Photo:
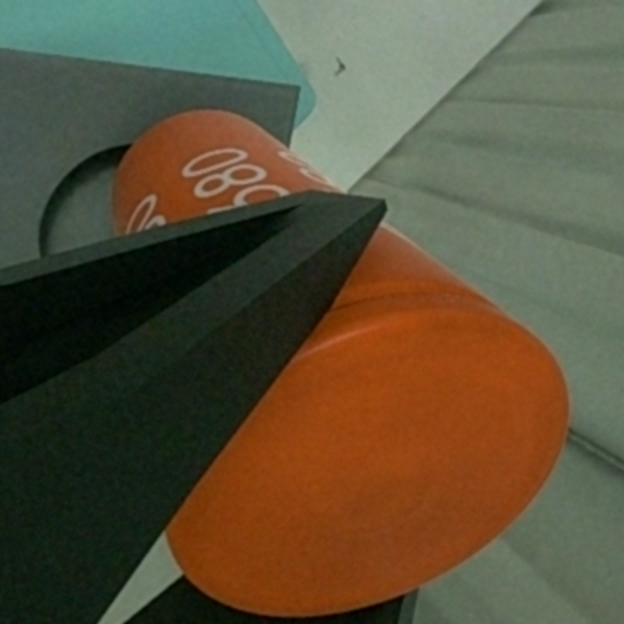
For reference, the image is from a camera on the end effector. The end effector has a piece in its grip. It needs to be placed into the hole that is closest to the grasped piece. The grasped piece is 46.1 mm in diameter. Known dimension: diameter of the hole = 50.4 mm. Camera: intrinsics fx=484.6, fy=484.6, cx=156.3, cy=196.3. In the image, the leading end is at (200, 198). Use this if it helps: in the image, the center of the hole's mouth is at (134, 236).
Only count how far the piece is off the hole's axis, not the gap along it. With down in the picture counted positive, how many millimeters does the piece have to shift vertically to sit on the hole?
12.2 mm
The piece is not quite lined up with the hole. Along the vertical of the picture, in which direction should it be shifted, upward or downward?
Downward
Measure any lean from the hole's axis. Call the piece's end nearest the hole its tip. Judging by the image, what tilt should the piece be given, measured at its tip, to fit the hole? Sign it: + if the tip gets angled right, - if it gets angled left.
-11°
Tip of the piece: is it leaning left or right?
Right.
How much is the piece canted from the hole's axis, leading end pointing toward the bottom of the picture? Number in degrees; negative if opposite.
-7
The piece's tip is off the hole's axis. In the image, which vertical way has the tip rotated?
Up
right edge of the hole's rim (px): (218, 225)
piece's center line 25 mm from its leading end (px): (228, 245)
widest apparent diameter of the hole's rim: 187 px
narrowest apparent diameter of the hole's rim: 165 px
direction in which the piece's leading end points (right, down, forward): [-0.16, -0.39, 0.91]
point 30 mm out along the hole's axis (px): (176, 283)
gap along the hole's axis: 10.2 mm
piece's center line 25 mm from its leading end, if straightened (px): (251, 230)
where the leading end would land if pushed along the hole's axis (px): (184, 188)
